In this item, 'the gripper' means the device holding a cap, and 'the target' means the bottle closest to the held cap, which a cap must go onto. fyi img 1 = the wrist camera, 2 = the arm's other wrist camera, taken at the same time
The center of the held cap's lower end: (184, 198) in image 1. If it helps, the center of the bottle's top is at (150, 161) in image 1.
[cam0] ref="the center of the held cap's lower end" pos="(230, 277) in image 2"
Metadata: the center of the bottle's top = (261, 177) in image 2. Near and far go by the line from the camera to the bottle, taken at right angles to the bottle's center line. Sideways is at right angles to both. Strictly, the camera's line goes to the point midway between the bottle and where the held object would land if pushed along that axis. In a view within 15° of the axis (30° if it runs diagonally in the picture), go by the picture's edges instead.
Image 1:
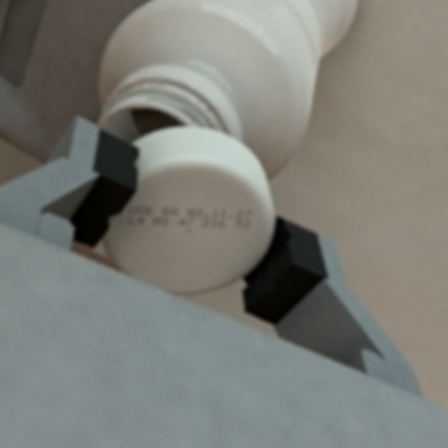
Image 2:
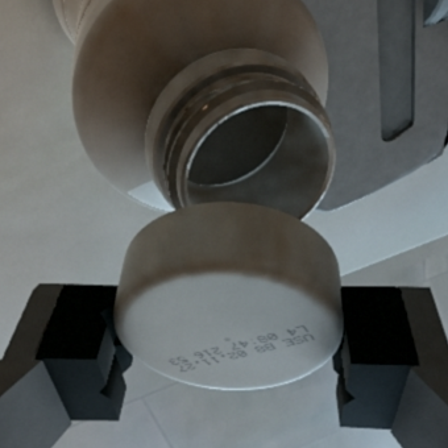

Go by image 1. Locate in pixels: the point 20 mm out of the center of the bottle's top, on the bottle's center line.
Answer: (118, 200)
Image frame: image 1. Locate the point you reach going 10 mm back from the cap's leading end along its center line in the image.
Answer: (187, 224)
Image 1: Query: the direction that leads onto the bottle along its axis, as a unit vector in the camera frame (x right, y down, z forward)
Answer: [0.33, -0.44, 0.83]
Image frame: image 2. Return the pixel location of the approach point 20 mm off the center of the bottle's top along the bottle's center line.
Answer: (302, 234)
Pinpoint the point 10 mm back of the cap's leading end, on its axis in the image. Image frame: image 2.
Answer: (228, 324)
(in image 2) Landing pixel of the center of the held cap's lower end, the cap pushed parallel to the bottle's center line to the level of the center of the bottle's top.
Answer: (207, 228)
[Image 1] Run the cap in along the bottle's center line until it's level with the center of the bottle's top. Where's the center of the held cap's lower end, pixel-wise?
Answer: (205, 166)
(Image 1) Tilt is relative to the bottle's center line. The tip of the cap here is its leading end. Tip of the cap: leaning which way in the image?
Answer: Left
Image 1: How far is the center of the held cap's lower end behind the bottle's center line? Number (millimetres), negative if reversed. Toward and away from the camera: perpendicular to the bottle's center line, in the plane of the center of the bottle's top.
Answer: -9.0
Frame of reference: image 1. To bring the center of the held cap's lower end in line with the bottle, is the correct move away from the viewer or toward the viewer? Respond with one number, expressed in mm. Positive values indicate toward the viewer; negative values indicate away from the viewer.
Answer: -9.0
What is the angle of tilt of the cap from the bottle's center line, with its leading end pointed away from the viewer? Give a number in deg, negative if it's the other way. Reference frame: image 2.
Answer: -1
